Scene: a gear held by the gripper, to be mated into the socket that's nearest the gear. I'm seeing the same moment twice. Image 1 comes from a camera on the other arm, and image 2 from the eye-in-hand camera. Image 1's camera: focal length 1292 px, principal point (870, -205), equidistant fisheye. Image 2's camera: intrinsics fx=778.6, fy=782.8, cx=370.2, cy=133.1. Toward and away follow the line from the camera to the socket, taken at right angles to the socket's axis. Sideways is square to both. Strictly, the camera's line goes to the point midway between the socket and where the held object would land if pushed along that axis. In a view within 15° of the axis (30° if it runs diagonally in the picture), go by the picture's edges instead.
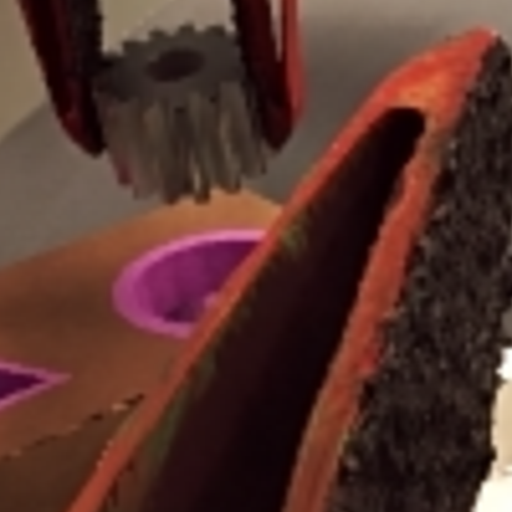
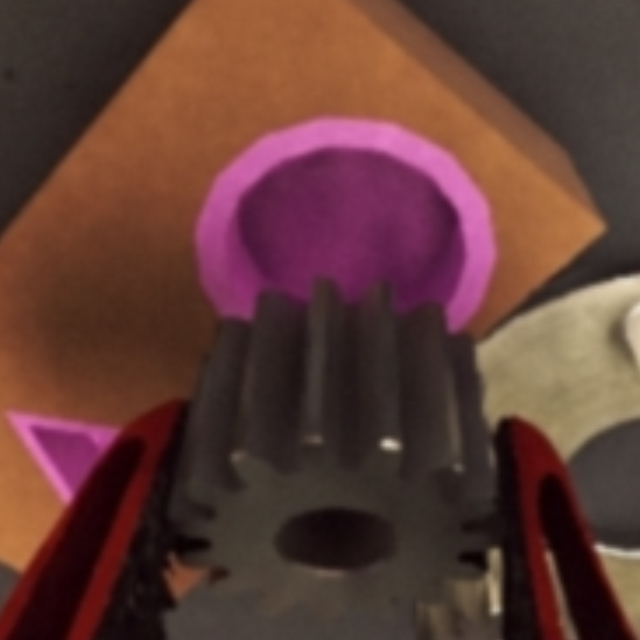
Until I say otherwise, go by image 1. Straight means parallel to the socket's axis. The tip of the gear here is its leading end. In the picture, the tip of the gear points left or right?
right

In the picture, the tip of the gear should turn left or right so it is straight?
left

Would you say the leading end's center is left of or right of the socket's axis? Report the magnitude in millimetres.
0.4 mm right

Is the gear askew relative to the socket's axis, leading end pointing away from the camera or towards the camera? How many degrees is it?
10 degrees away

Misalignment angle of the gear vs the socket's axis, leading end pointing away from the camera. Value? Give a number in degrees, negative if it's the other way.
10
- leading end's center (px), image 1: (196, 156)
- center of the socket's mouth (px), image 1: (220, 279)
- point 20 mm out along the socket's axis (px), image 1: (205, 206)
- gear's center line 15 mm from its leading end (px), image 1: (183, 102)
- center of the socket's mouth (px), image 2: (345, 256)
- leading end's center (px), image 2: (342, 375)
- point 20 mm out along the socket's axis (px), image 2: (342, 322)
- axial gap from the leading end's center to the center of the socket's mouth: 33.3 mm
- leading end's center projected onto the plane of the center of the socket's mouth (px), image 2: (347, 255)
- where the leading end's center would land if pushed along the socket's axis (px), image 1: (221, 278)
